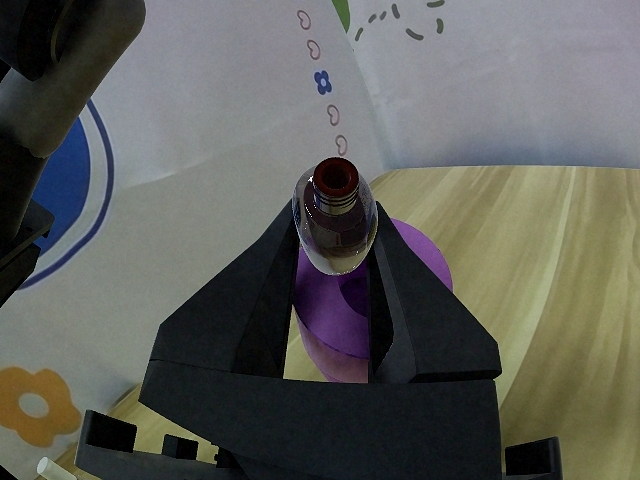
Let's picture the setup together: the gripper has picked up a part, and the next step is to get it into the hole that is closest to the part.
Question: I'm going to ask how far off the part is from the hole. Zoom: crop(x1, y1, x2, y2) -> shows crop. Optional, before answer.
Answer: crop(190, 10, 530, 350)
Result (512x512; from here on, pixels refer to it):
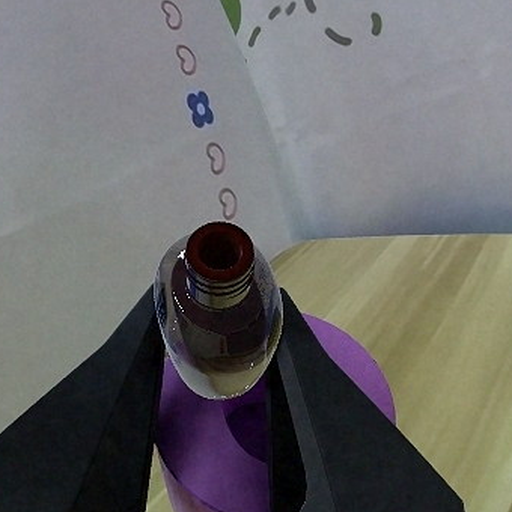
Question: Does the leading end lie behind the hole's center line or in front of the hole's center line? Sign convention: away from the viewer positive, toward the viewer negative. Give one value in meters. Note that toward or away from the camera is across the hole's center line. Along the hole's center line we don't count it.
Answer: 0.0125
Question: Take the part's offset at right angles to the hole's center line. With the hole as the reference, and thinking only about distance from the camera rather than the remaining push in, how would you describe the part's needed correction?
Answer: Closer to the camera
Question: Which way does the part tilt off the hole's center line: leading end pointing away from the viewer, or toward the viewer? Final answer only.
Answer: away
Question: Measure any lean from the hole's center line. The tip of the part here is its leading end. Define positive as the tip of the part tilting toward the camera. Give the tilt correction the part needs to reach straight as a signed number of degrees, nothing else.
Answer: 18
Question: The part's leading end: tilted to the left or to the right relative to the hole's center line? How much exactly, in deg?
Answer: left, 3°
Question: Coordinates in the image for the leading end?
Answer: (216, 344)
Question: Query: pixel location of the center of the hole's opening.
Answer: (276, 403)
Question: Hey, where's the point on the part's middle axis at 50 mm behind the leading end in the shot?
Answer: (219, 256)
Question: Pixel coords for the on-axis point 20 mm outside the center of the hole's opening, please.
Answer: (285, 361)
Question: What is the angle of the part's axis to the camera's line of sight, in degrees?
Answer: 18°
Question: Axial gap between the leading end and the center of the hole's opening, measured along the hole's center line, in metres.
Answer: 0.0070 m
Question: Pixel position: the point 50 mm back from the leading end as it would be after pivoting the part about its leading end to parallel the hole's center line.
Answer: (216, 193)
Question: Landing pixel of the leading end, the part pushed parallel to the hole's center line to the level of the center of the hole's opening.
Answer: (216, 358)
